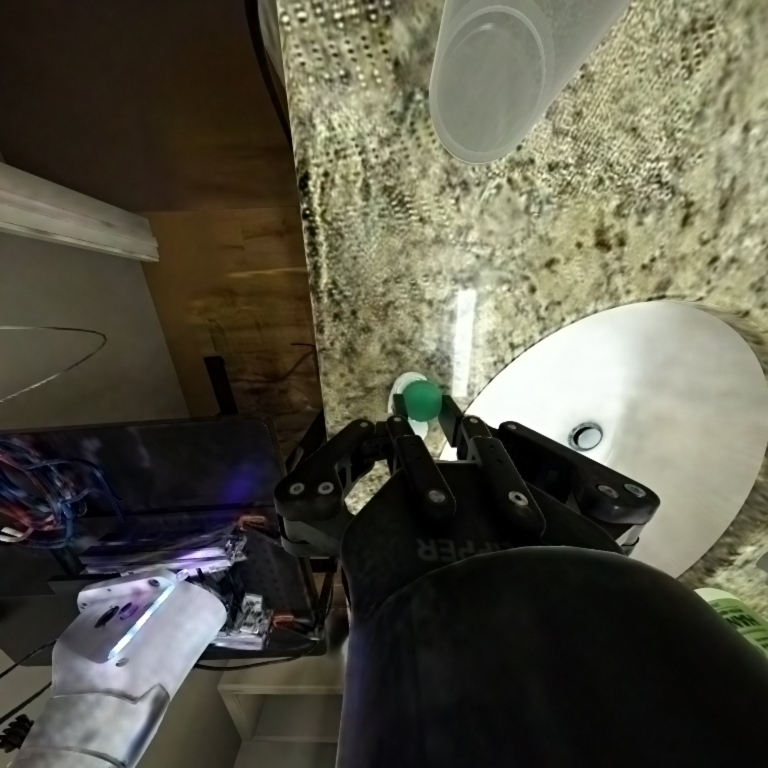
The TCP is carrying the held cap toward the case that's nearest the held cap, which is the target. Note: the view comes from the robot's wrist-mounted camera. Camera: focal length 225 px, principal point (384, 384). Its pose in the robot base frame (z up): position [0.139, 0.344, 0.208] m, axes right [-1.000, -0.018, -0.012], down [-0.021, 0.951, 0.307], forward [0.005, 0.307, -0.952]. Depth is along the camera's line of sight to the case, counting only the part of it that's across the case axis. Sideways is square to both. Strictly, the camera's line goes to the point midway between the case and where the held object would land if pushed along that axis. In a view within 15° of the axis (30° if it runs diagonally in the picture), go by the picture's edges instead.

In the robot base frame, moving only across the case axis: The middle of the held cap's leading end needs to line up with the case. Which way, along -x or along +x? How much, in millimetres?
6 mm +x
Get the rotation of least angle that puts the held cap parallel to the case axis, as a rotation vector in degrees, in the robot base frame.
[-6, -2, 0]
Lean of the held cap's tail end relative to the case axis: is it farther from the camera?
no
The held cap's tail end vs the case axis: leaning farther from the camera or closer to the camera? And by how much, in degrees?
6° closer
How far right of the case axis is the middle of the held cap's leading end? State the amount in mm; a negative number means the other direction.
4
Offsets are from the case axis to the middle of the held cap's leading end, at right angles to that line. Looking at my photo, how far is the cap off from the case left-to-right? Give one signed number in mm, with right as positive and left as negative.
+4 mm
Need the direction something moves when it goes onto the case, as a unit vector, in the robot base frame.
[0.00, 0.00, -1.00]
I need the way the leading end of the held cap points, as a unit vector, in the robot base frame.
[-0.03, 0.10, -0.99]
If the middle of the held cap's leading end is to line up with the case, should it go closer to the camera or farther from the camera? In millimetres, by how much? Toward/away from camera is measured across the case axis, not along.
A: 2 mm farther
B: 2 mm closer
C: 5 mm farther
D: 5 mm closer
D
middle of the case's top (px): (412, 393)
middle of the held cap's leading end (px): (420, 399)
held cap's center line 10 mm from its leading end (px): (422, 403)
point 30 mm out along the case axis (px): (417, 408)
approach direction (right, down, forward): [0.01, -0.31, 0.95]
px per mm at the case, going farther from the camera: 1.2
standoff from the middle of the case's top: 6 mm
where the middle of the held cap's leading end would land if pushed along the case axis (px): (419, 397)
